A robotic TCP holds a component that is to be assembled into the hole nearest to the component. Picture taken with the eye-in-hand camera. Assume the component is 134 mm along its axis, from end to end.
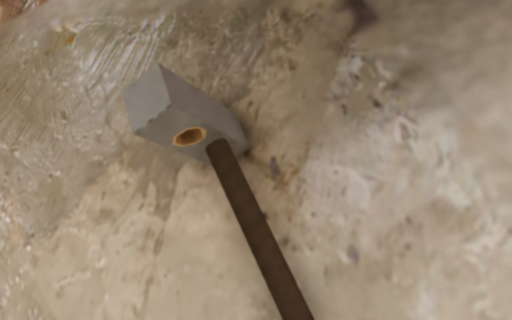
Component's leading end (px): (215, 144)
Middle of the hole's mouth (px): (189, 137)
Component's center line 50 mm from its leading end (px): (258, 235)
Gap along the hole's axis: 9.1 mm
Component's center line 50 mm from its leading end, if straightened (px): (249, 235)
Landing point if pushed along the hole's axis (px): (210, 129)

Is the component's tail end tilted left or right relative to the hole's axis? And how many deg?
Right, 4.7°

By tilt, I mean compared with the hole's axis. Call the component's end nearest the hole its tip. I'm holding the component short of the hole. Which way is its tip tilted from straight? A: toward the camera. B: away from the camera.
A

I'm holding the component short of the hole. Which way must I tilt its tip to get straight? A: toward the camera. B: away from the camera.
B
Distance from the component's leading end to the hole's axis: 11.2 mm
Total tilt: 9.4°
